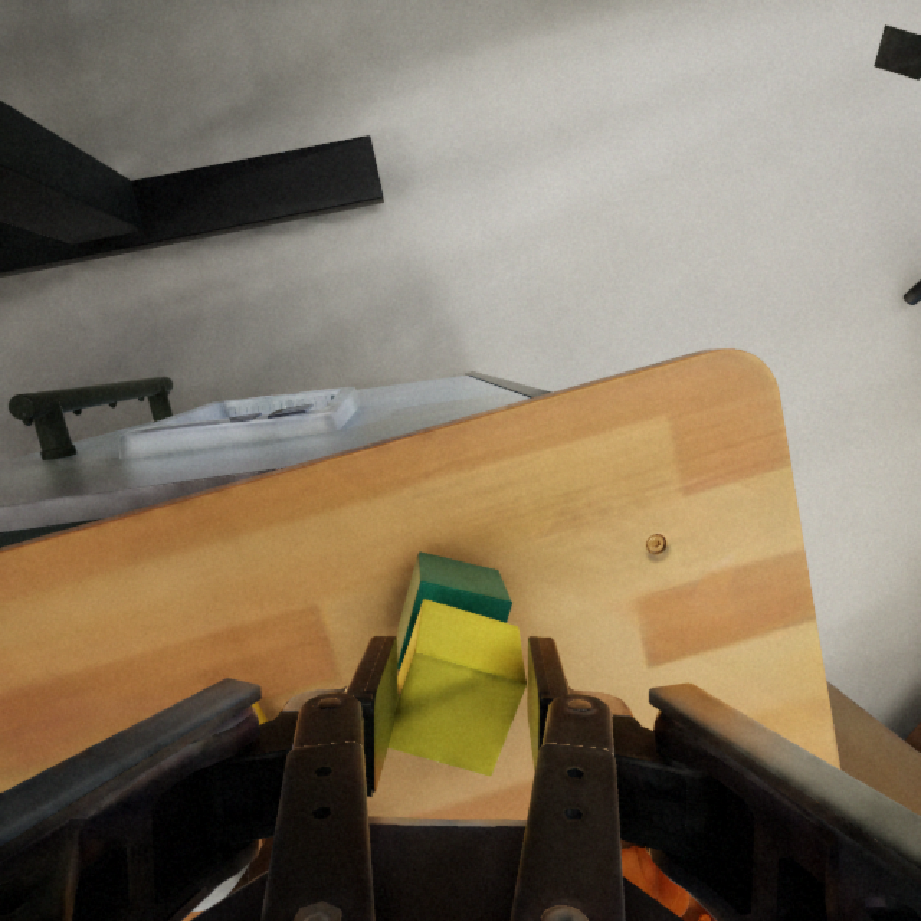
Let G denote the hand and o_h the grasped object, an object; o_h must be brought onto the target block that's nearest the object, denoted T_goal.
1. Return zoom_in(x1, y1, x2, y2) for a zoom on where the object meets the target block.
zoom_in(360, 520, 580, 740)
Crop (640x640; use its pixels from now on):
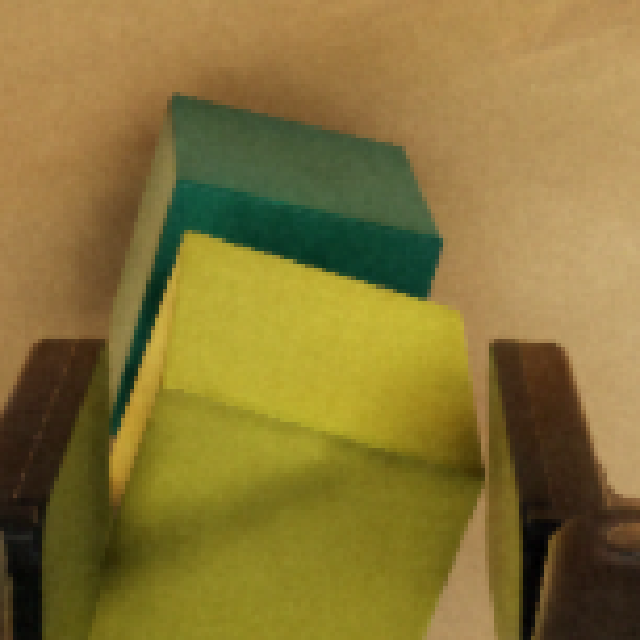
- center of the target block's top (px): (276, 339)
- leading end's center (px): (282, 391)
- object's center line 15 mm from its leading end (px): (278, 478)
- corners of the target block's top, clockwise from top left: (175, 177), (448, 240), (371, 494), (103, 438)
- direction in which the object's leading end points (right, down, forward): [0.02, -0.24, 0.97]
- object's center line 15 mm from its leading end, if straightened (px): (295, 467)
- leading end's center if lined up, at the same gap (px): (280, 363)
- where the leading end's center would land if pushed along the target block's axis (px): (278, 367)

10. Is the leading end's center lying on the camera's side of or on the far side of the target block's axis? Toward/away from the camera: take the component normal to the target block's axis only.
far side

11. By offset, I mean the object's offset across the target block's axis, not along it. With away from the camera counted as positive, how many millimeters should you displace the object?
-3.1 mm

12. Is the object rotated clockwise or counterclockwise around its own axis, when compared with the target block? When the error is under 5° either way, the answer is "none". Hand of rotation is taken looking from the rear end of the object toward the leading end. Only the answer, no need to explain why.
none

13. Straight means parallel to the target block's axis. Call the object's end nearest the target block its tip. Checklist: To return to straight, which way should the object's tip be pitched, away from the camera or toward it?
The tip should be pitched 3° away from the camera.

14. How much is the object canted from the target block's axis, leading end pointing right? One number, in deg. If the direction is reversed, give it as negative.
7

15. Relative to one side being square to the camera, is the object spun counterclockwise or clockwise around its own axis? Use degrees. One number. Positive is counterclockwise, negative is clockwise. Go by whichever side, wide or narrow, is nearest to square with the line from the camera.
-15

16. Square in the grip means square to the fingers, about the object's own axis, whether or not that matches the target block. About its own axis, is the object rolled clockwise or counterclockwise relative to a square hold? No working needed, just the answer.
clockwise
